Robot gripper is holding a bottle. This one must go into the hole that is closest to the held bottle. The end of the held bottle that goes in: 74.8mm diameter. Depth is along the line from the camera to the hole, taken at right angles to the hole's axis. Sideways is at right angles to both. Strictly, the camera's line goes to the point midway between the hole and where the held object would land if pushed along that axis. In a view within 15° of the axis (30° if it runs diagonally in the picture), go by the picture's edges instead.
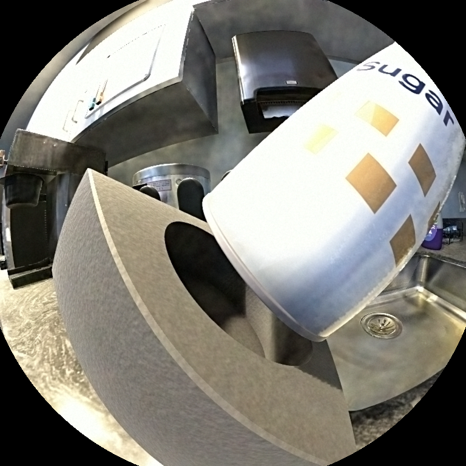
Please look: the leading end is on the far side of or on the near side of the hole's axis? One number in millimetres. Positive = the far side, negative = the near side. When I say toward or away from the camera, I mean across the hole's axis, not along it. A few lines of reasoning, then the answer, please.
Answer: Leading end at (272, 261), hole at (247, 283)
Gap along the axis ≈ 13.9 mm
Pushed straight in, it lands at (249, 285)
Its miss has a component of 0.5 px to the far side
Scale that way ≈ 0.62 px/mm
Offset = 0.5 / 0.62 = 0.8 mm
Answer: 0.8
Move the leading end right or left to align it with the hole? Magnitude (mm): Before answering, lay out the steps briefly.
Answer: Leading end at (272, 261), hole at (247, 283)
Gap along the axis ≈ 13.9 mm
Pushed straight in, it lands at (249, 285)
Its miss has a component of 2.5 px right
Scale that way ≈ 2.33 px/mm
Offset = 2.5 / 2.33 = 1.1 mm
Answer: 1.1 mm left
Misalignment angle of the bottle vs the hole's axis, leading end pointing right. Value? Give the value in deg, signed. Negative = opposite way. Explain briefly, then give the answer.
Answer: Leading end at (272, 261)
50 mm back along its center line: (355, 180)
If it were straight, that would be at (342, 176)
The difference has a component of 13.4 px right
At about 2.27 px/mm, that's 13.4 / 2.27 = 5.9 mm
Its back end leans asin(5.9 / 50) = 7° that way, so its leading end points left
Answer: -7
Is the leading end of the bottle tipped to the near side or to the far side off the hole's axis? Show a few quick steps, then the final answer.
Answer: If it were straight, the bottle would be seen about 85° from end-on
It's seen about 79° from end-on
Its back end leans 85 - 79 = 6° to the near side, so its leading end points to the far side
Answer: far side
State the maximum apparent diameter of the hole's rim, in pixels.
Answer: 195
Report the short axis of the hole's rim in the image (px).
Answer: 66
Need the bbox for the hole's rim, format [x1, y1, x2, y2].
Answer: [165, 221, 312, 366]
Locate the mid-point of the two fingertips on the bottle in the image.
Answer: (431, 97)
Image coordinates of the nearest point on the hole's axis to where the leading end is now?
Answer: (270, 260)
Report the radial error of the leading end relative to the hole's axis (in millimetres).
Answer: 1.3
